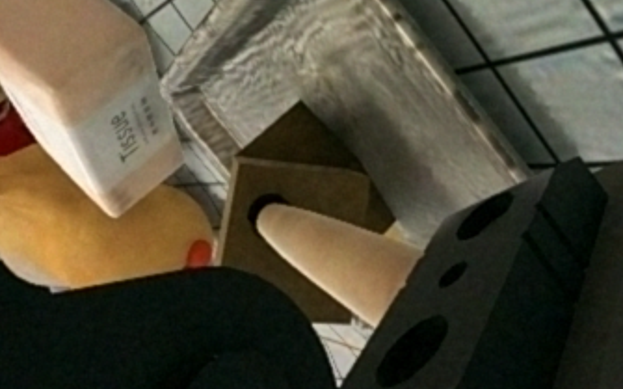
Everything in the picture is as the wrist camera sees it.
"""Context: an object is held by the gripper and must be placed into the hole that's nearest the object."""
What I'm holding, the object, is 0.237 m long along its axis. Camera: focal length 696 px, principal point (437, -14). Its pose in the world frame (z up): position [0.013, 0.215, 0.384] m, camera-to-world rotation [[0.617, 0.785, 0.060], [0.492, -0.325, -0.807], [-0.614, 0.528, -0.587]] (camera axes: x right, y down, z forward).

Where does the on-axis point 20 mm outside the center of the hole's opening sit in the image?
(276, 224)

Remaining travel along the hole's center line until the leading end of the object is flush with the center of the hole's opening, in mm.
Can't tell exactly from nearly end-on: roughly 0 to 23 mm. A look from the side would settle it.

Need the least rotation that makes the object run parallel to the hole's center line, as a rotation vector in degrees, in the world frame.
[5, 0, 0]

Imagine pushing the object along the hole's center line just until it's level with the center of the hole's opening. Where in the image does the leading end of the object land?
(273, 219)

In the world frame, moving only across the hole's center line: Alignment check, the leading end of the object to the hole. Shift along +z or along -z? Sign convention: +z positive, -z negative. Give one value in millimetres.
0

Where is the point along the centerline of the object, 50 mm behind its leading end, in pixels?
(302, 236)

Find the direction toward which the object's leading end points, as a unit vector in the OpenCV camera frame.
[-0.37, 0.22, 0.90]

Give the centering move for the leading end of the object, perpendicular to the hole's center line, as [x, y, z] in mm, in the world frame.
[-1.6, 0.0, 0.0]

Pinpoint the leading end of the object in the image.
(274, 220)

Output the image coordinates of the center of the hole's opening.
(270, 216)

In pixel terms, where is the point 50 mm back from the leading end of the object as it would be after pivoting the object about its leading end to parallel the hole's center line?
(291, 246)

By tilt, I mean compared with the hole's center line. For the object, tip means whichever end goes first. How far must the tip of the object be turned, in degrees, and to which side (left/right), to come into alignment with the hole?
4 degrees, right

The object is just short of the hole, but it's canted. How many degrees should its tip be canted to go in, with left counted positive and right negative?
-4°

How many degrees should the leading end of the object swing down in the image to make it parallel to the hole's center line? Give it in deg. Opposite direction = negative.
-3

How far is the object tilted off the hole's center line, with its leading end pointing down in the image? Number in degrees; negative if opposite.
3

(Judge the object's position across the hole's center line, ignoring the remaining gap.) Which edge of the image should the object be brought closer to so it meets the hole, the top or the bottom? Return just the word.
top

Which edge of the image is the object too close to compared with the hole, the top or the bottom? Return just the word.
bottom
